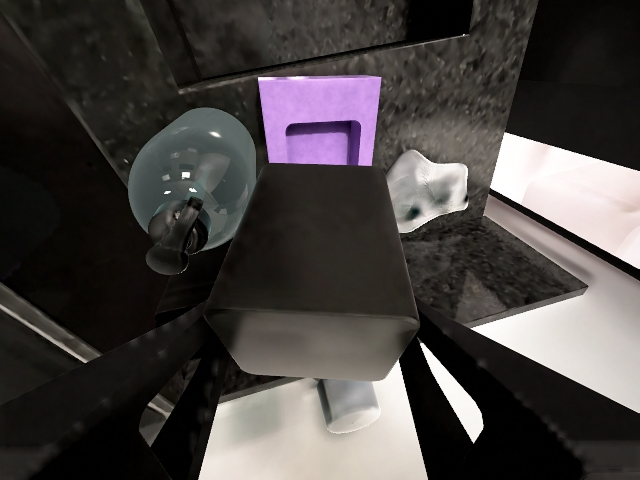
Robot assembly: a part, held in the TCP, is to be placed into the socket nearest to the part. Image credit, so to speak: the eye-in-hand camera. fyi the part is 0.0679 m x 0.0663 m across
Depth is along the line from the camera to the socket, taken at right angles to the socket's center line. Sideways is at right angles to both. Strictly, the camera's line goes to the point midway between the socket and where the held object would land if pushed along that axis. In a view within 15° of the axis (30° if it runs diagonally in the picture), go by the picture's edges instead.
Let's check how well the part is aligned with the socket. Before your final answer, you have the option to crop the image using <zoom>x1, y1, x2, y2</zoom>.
<zoom>190, 30, 540, 380</zoom>
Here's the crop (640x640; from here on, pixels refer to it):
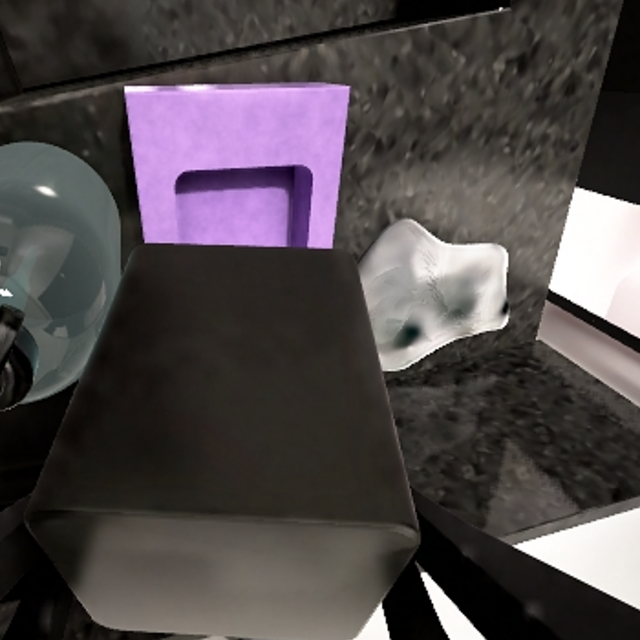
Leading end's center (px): (241, 333)
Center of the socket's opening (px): (245, 238)
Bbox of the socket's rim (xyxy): [173, 164, 314, 303]
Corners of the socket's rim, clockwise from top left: (173, 171), (314, 164), (304, 291), (184, 303)
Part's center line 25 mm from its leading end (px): (237, 386)
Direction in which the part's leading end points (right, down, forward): [0.05, -0.72, 0.69]
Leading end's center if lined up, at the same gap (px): (304, 326)
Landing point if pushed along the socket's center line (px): (202, 241)
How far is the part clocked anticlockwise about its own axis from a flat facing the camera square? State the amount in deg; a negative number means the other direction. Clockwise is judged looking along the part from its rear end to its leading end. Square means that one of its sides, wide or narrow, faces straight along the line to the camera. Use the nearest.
2.7
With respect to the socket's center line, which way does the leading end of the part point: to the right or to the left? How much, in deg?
17.8° right
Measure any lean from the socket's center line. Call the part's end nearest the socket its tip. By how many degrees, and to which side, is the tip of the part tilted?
17.8° to the right
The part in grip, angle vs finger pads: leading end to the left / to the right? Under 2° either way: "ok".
Right
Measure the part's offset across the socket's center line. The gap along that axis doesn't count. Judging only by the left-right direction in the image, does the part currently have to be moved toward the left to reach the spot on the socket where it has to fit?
No
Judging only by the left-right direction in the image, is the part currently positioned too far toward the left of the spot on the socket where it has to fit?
Yes
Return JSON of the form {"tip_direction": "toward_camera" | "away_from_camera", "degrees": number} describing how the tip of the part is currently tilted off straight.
{"tip_direction": "toward_camera", "degrees": 2.9}
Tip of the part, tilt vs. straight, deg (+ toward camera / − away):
2.9°
